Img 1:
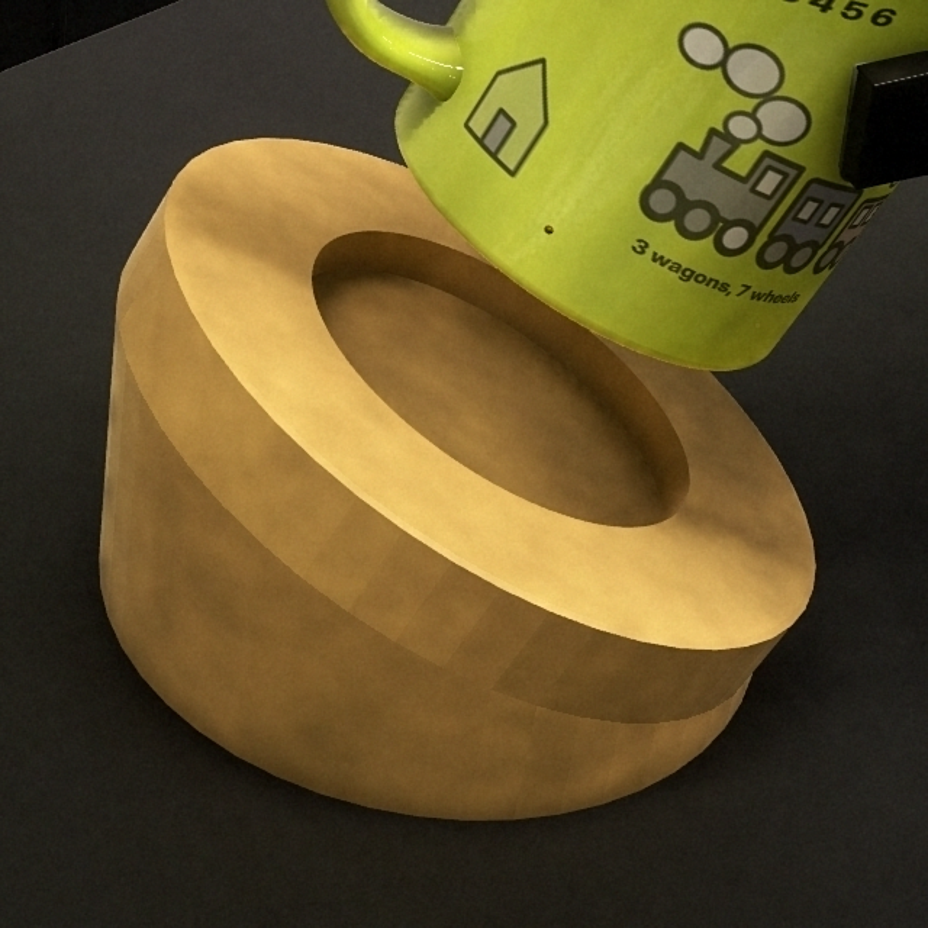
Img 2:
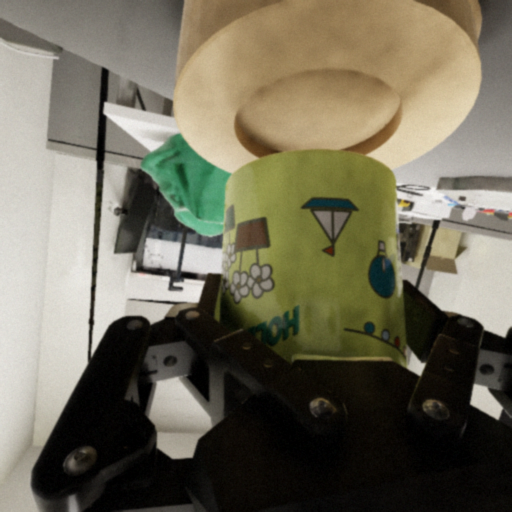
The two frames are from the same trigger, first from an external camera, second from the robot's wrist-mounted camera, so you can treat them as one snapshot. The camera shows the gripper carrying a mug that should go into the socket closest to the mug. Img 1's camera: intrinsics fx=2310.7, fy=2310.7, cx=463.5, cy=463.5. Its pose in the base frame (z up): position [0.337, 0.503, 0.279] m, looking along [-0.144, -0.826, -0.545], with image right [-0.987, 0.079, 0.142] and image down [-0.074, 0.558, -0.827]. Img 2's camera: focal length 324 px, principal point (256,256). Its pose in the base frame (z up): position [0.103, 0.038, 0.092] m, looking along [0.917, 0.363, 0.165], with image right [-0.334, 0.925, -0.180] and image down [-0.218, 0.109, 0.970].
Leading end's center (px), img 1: (583,228)
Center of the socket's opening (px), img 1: (505,372)
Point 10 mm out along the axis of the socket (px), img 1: (532,334)
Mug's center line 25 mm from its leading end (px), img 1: (655,123)
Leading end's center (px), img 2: (307,188)
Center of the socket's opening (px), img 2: (314,130)
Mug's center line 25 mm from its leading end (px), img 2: (307,235)
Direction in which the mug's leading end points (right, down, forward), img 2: [0.02, -0.98, 0.19]
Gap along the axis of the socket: 33 mm
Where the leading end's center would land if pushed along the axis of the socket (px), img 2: (306,131)
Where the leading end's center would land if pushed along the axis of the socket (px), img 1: (493,358)
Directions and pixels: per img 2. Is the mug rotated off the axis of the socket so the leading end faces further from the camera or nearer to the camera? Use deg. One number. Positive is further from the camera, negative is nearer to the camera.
-0.9
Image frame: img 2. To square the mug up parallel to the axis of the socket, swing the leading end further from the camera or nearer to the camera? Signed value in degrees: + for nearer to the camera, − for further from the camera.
-0.9
